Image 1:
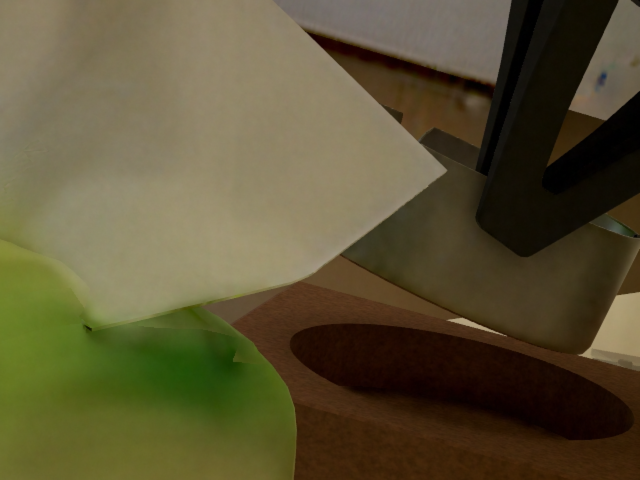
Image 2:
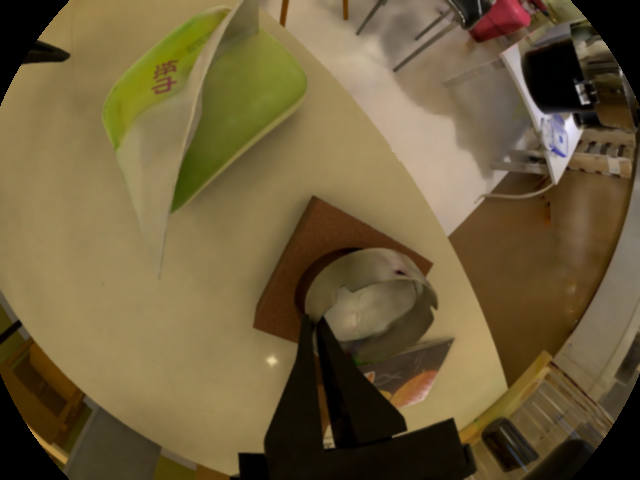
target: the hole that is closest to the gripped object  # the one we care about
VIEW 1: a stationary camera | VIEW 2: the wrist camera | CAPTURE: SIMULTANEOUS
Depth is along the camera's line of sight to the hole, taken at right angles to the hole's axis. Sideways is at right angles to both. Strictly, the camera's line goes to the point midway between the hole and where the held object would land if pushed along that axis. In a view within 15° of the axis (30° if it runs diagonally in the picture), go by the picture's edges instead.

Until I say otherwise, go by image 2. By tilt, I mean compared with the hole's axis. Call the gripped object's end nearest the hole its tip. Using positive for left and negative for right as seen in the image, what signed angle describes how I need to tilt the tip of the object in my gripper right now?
7°
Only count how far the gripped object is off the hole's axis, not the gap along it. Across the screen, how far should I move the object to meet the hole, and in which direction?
11 mm to the left
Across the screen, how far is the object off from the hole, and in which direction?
11 mm to the right
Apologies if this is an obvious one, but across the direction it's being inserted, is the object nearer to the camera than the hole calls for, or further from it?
nearer
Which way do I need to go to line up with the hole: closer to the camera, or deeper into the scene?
Deeper into the scene.
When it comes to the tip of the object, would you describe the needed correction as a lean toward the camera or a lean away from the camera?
Away
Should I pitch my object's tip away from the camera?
Yes.
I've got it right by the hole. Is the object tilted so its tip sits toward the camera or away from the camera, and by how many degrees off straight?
Tip toward the camera, 12°
